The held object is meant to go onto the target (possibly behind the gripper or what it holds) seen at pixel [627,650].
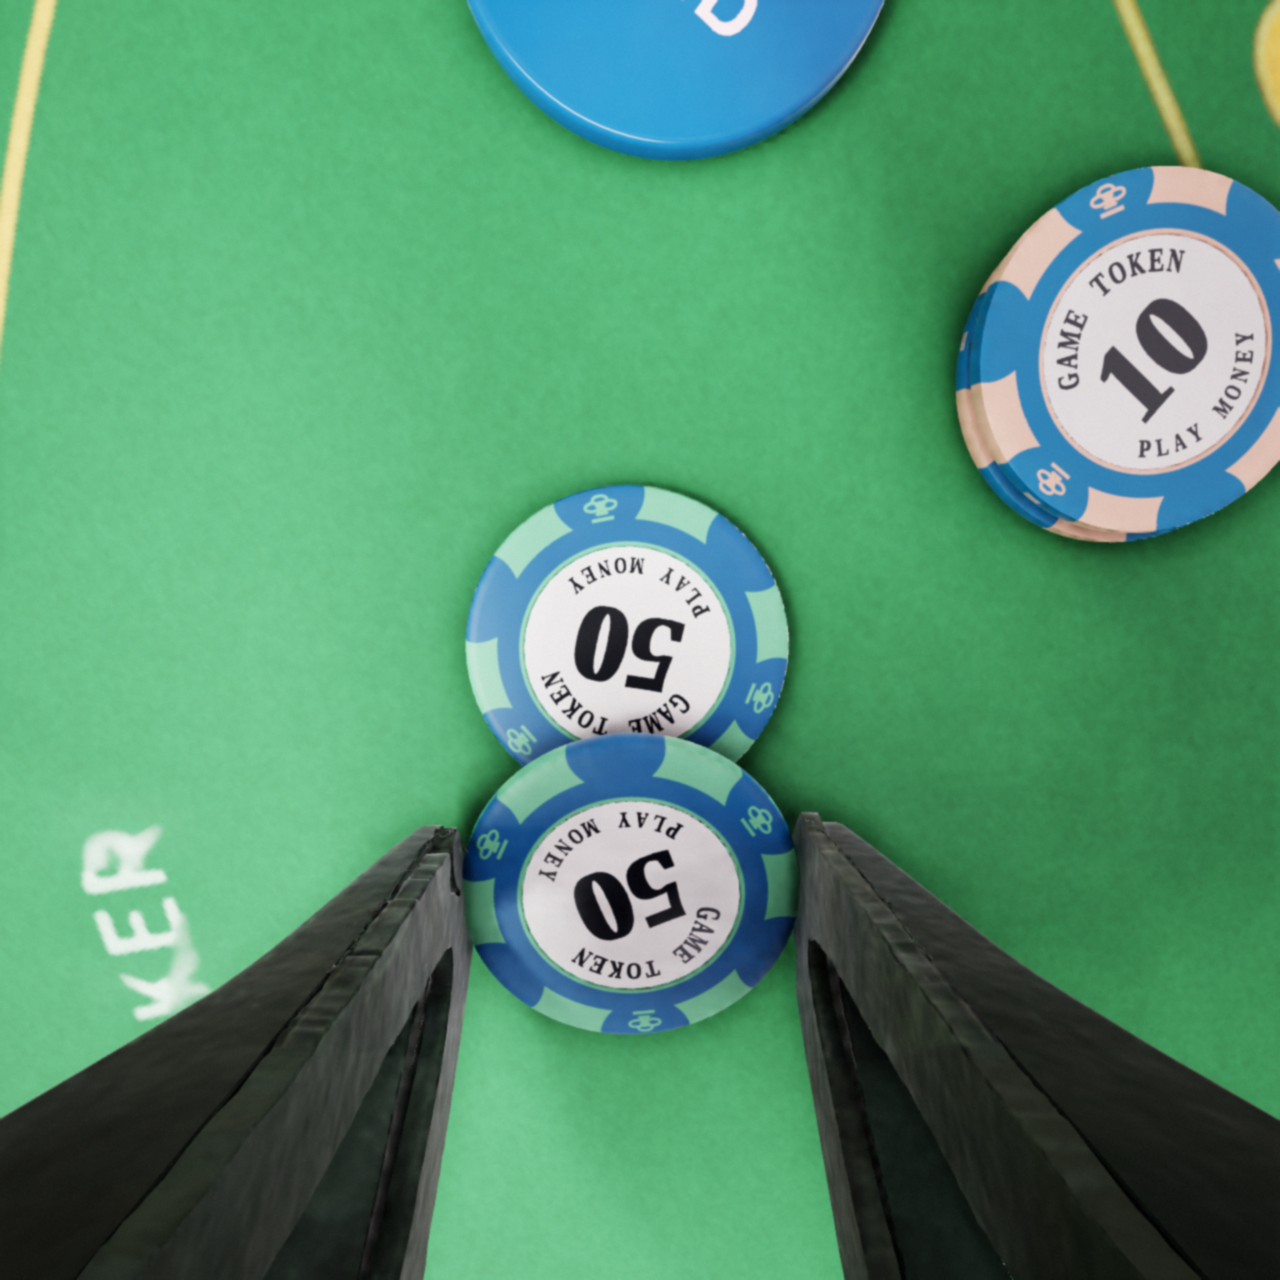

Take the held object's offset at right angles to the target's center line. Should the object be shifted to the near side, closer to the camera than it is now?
Yes
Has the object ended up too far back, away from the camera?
Yes
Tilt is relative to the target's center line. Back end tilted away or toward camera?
away
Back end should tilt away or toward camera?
toward
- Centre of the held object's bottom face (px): (631, 882)
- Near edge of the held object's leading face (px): (628, 729)
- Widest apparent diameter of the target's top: 326 px
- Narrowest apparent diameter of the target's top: 317 px
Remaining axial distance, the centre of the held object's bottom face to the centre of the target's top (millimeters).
Can't tell exactly when looking along the axis: about 0 to 10 mm. A side view would settle it.
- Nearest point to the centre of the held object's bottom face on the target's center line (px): (627, 660)
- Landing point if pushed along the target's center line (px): (630, 860)
